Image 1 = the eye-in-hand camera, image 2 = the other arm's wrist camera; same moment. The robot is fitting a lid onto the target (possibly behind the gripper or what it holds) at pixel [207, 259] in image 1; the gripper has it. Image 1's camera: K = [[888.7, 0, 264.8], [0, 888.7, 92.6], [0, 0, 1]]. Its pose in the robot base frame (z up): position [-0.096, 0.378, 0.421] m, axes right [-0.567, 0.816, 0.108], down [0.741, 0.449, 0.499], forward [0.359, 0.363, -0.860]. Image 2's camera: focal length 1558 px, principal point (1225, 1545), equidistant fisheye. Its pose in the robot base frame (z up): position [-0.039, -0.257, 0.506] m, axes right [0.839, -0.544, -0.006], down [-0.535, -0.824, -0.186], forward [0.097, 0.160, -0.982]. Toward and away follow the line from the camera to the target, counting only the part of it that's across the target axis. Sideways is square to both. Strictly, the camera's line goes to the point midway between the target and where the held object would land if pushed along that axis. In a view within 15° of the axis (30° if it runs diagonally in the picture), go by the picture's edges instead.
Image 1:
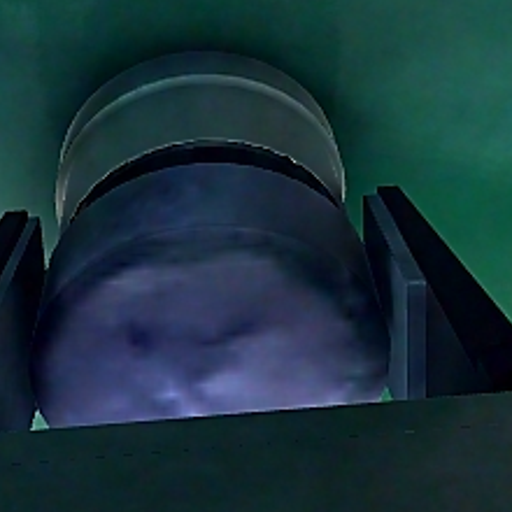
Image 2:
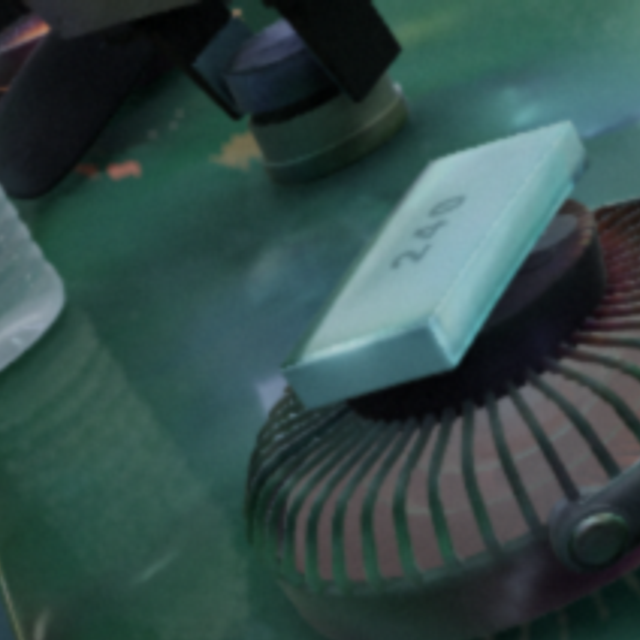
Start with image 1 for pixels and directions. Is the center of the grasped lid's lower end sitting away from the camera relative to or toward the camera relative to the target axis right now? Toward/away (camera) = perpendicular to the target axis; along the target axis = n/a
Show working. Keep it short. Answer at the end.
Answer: Image 1: leading end at (210, 298), target at (207, 259)
Image 2: leading end at (311, 70), target at (313, 89)
Let g be the gap along the axis, d the offset away from image 1's camera, and s the offset to the right in image 1
s ≈ 0.0 mm
In image 1 it looks 7.4 mm out along the axis: 0.65 g + 0.76 d = 7.4
In image 2 it looks 8.5 mm out along the axis: 0.95 g + 0.19 d + 0.23 s = 8.5
Solving: g = 8.4 mm, d = 2.5 mm
Answer: away
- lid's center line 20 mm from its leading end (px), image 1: (213, 379)
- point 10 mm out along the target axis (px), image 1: (210, 294)
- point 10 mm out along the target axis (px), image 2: (305, 70)
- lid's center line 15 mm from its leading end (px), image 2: (298, 42)
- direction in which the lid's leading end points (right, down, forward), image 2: [-0.02, 0.16, 0.99]
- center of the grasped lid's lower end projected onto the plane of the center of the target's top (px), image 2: (318, 85)
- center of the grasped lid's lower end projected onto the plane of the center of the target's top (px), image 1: (207, 269)
